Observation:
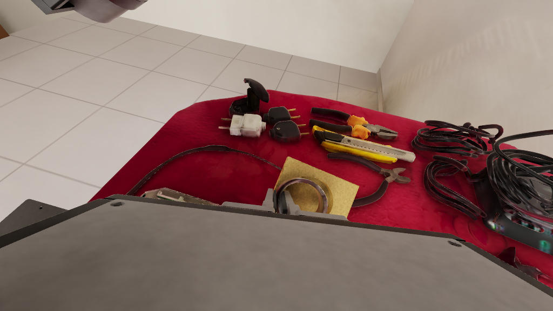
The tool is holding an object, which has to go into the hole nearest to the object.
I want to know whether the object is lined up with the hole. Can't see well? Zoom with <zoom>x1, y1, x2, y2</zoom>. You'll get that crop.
<zoom>240, 120, 380, 260</zoom>
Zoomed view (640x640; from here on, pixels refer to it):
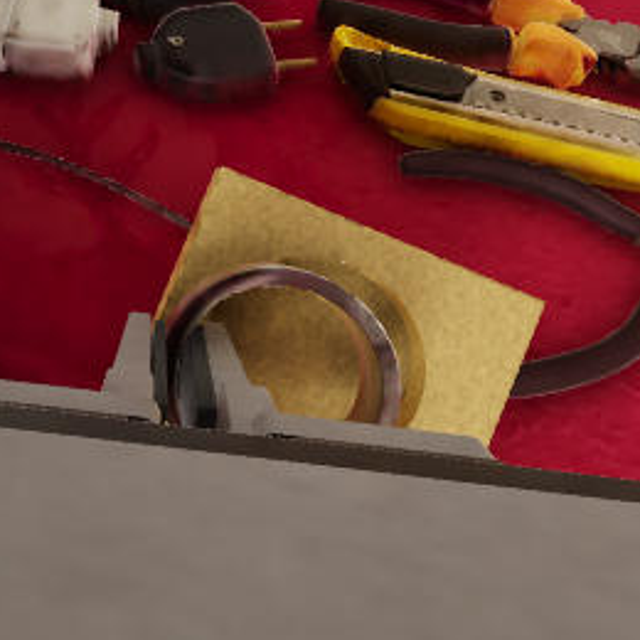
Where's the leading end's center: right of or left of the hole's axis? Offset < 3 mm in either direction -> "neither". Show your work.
Leading end at [268, 367], hole at [314, 363]
Gap along the axis ≈ 3.1 mm
Pushed straight in, it lands at [266, 365]
Its miss has a component of 48.0 px left
Scale that way ≈ 4.88 px/mm
Offset = 48.0 / 4.88 = 9.8 mm
=> left
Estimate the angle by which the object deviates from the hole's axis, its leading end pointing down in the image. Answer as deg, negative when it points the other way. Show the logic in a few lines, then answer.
Leading end at [268, 367]
10 mm back along its center line: [275, 377]
If it were straight, that would be at [275, 377]
The difference has a component of 0.1 px down in the image
At about 5.3 px/mm, that's 0.1 / 5.3 = 0.0 mm
Its rear end leans asin(0.0 / 10) = 0° that way
=> 0
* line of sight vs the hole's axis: 14°
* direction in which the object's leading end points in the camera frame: [-0.03, 0.03, 1.00]
